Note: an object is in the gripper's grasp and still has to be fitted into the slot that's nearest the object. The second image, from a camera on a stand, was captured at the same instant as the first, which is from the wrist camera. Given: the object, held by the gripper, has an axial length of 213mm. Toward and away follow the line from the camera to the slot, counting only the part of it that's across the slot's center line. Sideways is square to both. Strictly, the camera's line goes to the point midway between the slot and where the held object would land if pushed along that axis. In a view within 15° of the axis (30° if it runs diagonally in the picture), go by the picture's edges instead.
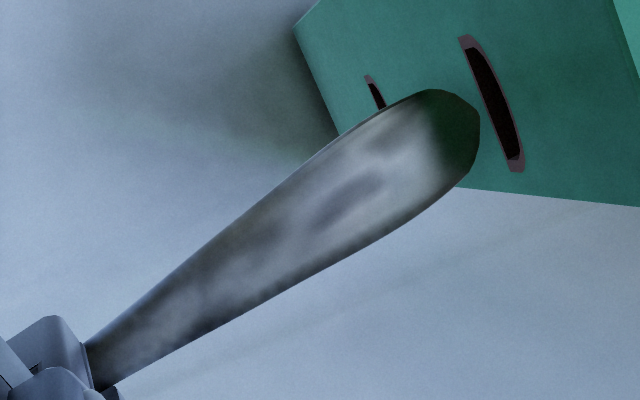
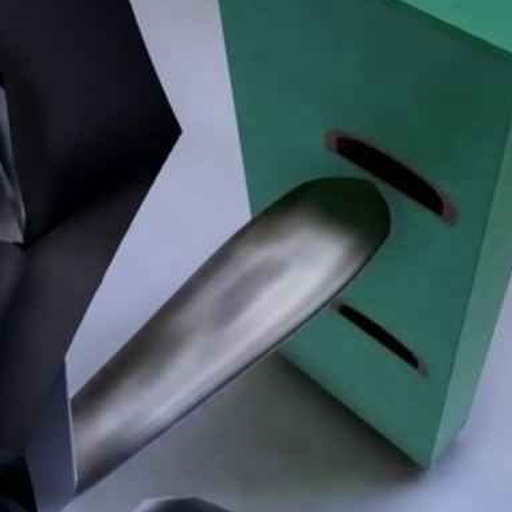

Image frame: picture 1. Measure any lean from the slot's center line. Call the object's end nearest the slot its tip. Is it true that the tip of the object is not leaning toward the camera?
Yes
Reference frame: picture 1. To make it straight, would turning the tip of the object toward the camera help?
Yes
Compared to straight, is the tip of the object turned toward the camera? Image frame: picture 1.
No
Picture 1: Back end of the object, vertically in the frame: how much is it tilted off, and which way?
6°, down
